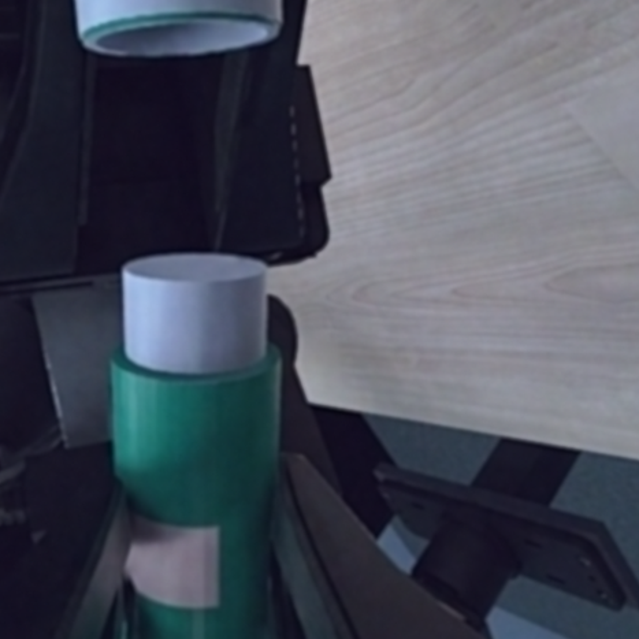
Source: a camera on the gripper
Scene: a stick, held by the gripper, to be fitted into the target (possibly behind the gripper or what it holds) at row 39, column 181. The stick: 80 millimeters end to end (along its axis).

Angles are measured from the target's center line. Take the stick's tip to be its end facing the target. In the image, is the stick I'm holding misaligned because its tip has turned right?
Yes
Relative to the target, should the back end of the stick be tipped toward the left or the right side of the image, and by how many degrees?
Toward the right side, 3.1 degrees
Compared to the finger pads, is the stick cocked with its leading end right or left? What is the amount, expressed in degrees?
right, 1.0 degrees
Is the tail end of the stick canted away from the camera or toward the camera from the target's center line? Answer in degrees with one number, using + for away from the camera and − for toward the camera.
0.6
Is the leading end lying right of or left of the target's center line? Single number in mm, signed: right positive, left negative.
0.2
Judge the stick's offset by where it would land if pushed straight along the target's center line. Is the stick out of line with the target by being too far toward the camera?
No
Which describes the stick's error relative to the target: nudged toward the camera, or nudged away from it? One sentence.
It's nudged away from the camera.
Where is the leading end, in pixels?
(195, 266)
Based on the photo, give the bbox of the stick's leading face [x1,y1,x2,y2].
[123, 254, 267, 281]
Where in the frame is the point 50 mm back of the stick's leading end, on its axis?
(196, 582)
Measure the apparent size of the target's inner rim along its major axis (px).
172 px
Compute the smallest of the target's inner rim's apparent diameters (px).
30 px
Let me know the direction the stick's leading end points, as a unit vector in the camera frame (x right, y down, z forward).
[0.00, -0.98, -0.21]
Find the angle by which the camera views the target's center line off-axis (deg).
80.6 degrees
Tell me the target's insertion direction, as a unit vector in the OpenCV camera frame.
[-0.06, -0.98, -0.20]
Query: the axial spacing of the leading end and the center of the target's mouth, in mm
29.3 mm
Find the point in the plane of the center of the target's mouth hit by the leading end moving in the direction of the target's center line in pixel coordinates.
(182, 44)
